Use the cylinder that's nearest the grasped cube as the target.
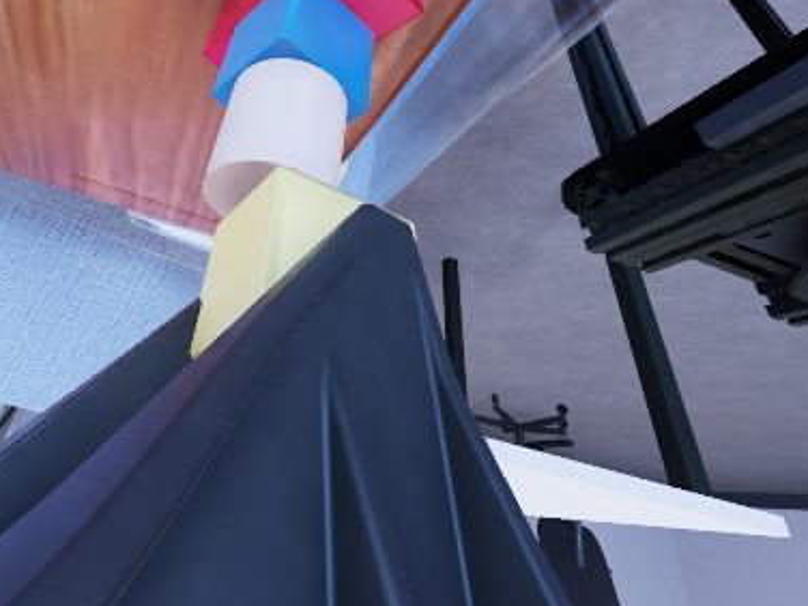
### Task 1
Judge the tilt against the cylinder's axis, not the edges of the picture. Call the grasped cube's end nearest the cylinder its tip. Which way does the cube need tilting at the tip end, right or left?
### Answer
Right
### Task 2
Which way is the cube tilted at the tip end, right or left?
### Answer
Left
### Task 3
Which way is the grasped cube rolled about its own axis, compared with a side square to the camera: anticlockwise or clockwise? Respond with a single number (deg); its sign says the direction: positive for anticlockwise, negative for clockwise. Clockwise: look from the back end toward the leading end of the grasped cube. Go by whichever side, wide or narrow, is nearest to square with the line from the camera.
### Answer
-30
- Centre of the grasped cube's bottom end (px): (310, 223)
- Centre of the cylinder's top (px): (267, 202)
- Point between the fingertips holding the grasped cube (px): (320, 242)
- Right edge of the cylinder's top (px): (335, 215)
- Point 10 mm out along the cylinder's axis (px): (258, 244)
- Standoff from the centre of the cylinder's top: 3.4 mm
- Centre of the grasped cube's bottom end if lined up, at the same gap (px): (264, 216)
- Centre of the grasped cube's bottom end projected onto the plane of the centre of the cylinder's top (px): (312, 210)
